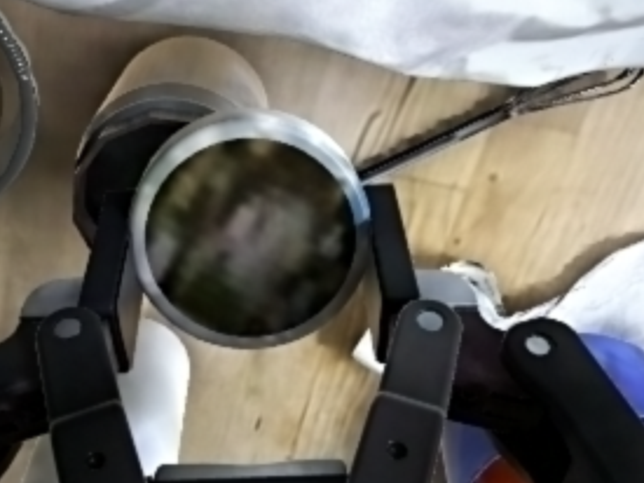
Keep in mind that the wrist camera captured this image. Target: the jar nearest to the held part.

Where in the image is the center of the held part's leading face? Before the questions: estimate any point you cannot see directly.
(251, 222)
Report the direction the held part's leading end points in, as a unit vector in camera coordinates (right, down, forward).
[-0.07, -0.32, 0.95]
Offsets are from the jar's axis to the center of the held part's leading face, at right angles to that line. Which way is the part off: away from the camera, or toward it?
toward
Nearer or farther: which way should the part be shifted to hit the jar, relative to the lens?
Farther
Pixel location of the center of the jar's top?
(168, 208)
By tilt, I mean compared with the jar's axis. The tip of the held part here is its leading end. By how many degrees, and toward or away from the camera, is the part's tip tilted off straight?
6 degrees, away from the camera.
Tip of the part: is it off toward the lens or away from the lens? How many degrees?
Away from the lens, 6°
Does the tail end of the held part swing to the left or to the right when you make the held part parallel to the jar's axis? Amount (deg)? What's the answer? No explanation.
0 degrees
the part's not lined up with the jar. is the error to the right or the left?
to the right
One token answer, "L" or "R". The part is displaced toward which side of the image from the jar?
R
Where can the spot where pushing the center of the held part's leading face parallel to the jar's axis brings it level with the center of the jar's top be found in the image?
(250, 194)
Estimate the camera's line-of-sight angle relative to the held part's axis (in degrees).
21 degrees
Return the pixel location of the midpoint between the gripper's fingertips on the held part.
(252, 208)
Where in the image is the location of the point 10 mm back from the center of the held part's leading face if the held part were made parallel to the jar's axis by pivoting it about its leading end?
(251, 242)
